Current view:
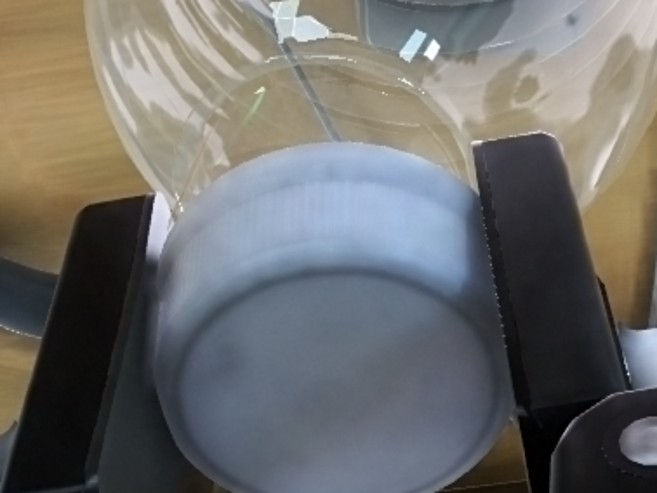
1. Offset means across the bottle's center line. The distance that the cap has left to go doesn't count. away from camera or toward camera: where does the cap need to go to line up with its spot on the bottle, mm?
away from camera, 0.9 mm
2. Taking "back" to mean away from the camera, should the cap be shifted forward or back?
back
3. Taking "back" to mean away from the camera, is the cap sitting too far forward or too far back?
too far forward
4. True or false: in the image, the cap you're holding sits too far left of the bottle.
False
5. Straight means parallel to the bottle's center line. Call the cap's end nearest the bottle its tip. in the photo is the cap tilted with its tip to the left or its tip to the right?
left
